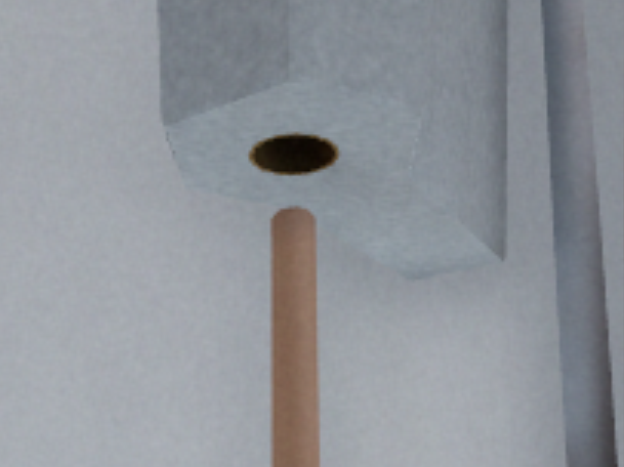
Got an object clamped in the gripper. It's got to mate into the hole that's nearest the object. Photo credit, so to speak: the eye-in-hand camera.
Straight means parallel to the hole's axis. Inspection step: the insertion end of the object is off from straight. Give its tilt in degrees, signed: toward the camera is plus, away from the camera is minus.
6°

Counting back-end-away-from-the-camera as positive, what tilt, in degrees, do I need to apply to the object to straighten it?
-6 degrees

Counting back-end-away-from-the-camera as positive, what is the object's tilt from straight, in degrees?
6 degrees
